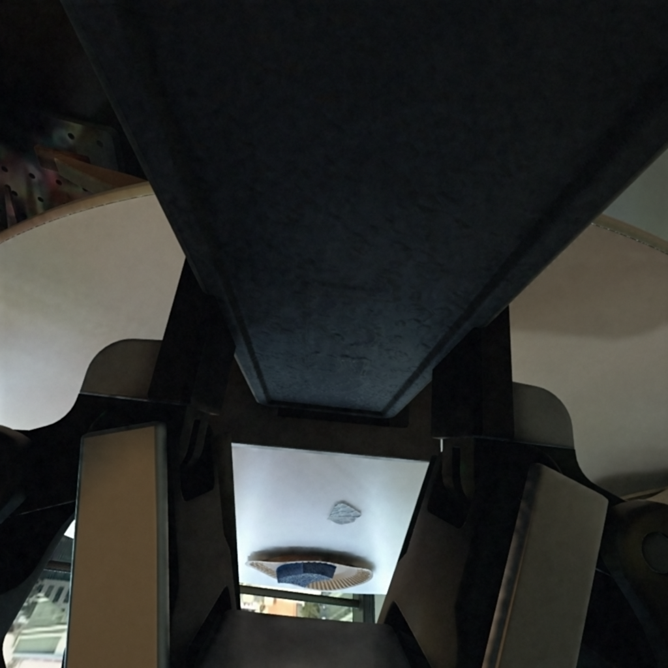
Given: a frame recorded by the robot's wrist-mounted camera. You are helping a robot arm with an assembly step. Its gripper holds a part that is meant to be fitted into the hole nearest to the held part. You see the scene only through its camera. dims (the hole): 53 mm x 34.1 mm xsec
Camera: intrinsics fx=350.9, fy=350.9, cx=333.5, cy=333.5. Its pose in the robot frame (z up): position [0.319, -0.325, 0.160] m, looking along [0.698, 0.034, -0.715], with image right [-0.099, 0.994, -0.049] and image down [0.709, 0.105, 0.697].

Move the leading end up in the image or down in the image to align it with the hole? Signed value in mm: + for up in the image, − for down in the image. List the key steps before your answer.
Leading end at (329, 373), hole at (342, 377)
Gap along the axis ≈ 1.4 mm
Pushed straight in, it lands at (329, 374)
Its miss has a component of 2.9 px up in the image
Scale that way ≈ 2.51 px/mm
Offset = 2.9 / 2.51 = 1.2 mm
Final answer: -1.2
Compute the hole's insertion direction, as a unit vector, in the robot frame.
[0.90, 0.00, -0.43]
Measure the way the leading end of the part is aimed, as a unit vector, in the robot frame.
[0.94, 0.01, -0.34]
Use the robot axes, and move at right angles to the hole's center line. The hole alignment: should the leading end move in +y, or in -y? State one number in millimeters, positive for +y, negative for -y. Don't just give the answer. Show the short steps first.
Move right ≈ 5.3 mm, along [-0.04, 1.00, -0.08]
Move down in the image ≈ 1.2 mm, along [0.43, 0.09, 0.90]
y: 5.3 × 1.0 + 1.2 × 0.09 = 5.4 mm
Final answer: +5.4
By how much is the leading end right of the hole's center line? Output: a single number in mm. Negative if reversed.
-5.3
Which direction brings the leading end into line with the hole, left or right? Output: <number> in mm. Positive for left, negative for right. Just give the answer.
-5.3
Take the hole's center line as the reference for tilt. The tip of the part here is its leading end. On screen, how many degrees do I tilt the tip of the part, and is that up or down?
5°, up
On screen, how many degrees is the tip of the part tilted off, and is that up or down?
5°, down
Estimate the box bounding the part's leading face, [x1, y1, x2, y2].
[261, 331, 389, 419]
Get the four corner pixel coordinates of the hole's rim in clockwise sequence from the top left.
(280, 329), (409, 343), (408, 428), (268, 415)
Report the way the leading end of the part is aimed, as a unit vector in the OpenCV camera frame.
[-0.07, 0.43, 0.90]
